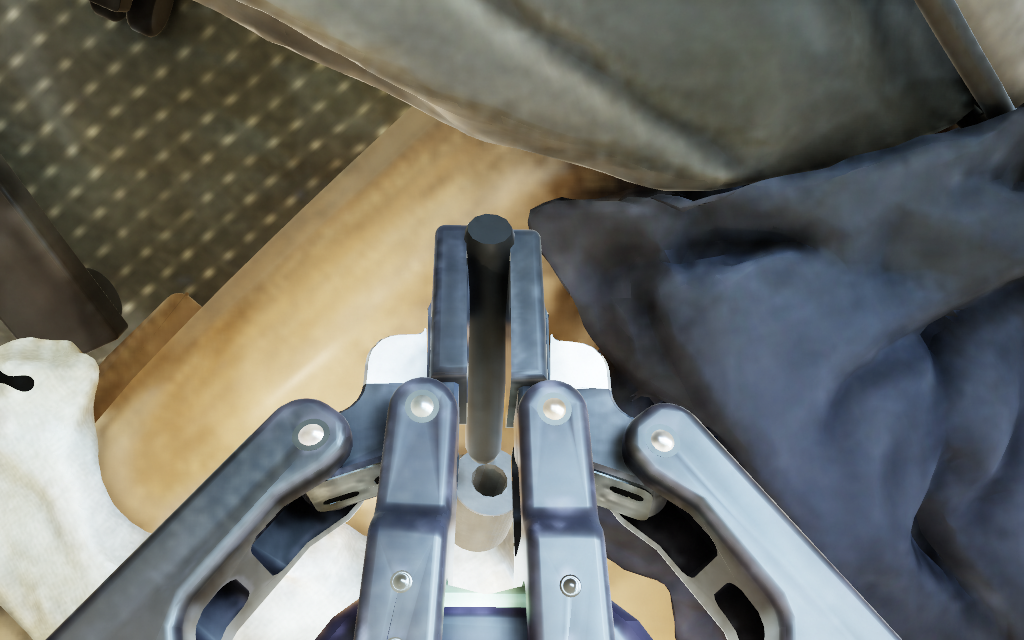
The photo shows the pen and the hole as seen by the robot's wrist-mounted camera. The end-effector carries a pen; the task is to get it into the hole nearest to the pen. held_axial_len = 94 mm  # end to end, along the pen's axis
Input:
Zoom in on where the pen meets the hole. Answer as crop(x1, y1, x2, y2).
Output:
crop(400, 360, 580, 540)
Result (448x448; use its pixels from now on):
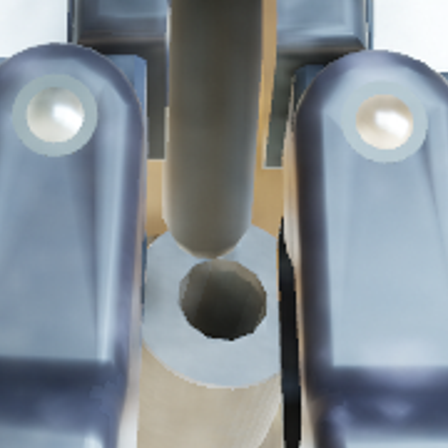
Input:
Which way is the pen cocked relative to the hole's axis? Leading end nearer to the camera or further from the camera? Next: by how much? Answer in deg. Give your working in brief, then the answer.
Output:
If it were straight, the pen would be seen about 31° from end-on
It's seen about 28° from end-on
Its back end leans 31 - 28 = 3° nearer to the camera, so its leading end points further from the camera
Answer: 3° further
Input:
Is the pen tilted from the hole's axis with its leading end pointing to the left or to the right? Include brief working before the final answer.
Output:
Leading end at [207, 226]
30 mm back along its center line: [211, 96]
If it were straight, that would be at [249, 92]
The difference has a component of 34.6 px to the left
At about 9.03 px/mm, that's 34.6 / 9.03 = 3.8 mm
Its back end leans asin(3.8 / 30) = 7° that way, so its leading end points to the right
Answer: right
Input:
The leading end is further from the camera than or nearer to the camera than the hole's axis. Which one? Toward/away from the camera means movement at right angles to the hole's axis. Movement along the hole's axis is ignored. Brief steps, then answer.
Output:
Leading end at [207, 226], hole at [222, 299]
Gap along the axis ≈ 18.3 mm
Pushed straight in, it lands at [186, 296]
Its miss has a component of 8.9 px nearer to the camera
Scale that way ≈ 6.83 px/mm
Offset = 8.9 / 6.83 = 1.3 mm
Answer: nearer
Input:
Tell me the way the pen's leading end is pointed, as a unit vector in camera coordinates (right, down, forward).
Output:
[-0.05, 0.63, 0.78]
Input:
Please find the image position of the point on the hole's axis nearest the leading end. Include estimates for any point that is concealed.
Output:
[246, 230]
